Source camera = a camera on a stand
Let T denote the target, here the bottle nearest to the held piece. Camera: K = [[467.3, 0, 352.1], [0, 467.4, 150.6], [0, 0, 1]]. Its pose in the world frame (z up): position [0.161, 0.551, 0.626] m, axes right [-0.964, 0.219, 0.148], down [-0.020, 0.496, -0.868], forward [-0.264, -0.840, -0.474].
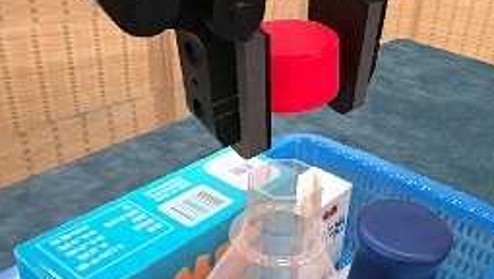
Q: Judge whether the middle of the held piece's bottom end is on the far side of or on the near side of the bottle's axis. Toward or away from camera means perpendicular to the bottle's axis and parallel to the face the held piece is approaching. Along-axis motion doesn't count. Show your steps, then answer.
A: Bottom at (288, 90), bottle at (285, 177)
Gap along the axis ≈ 27.2 mm
Pushed straight on, it lands at (281, 170)
Its miss has a component of 6.4 px to the far side
Scale that way ≈ 1.7 px/mm
Offset = 6.4 / 1.7 = 3.8 mm
Final answer: Far side
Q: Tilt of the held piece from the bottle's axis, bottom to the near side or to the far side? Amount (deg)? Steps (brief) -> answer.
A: If it were straight, the held piece would be seen about 68° from end-on
It's seen about 63° from end-on
Its back end leans 68 - 63 = 5° to the near side, so its bottom points to the far side
Final answer: Far side, 5°
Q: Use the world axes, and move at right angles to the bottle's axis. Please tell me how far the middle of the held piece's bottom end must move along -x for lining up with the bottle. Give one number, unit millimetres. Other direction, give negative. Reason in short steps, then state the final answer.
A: Move right ≈ 1.6 mm, along [-0.99, 0.14, 0.00]
Move to the far side ≈ -3.8 mm, along [-0.14, -0.99, 0.00]
x: 1.6 × -0.99 + -3.8 × -0.14 = -1.1 mm
Final answer: 1.1
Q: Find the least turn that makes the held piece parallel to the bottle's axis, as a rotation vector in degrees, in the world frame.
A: [4, -9, 0]
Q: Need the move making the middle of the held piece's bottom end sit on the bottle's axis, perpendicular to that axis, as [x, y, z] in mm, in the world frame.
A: [-1.1, 4.0, 0.0]
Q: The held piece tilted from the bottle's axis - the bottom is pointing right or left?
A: Right
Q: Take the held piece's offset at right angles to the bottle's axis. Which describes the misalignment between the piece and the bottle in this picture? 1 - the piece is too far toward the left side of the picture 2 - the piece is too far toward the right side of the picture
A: 1
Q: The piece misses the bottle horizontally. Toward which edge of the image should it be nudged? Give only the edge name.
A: right
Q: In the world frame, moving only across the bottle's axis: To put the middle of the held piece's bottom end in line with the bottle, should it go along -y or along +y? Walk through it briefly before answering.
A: Move right ≈ 1.6 mm, along [-0.99, 0.14, 0.00]
Move to the far side ≈ -3.8 mm, along [-0.14, -0.99, 0.00]
y: 1.6 × 0.14 + -3.8 × -0.99 = 4.0 mm
Final answer: +y
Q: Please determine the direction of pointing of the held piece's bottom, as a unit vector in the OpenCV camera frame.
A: [-0.02, 0.83, 0.56]
